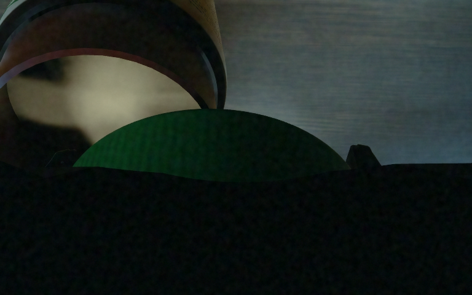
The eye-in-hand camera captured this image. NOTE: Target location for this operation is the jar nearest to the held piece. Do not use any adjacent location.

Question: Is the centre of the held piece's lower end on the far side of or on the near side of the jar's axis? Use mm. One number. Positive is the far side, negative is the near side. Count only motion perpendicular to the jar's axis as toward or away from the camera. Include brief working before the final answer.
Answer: Leading end at (213, 230), jar at (103, 151)
Gap along the axis ≈ 24.7 mm
Pushed straight on, it lands at (207, 156)
Its miss has a component of 2.5 px to the far side
Scale that way ≈ 2.9 px/mm
Offset = 2.5 / 2.9 = 0.9 mm
So: 0.9

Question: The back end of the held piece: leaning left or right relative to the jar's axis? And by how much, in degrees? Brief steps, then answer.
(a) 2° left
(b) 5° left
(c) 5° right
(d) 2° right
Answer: Leading end at (213, 230)
10 mm back along its center line: (212, 267)
If it were straight, that would be at (216, 268)
The difference has a component of 4.5 px left
At about 4.75 px/mm, that's 4.5 / 4.75 = 0.9 mm
Its back end leans asin(0.9 / 10) = 5° that way, so its leading end points right
So: b
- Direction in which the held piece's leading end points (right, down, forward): [-0.01, -0.65, 0.76]
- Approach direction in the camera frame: [-0.10, -0.66, 0.74]
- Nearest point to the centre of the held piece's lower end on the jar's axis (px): (92, 228)
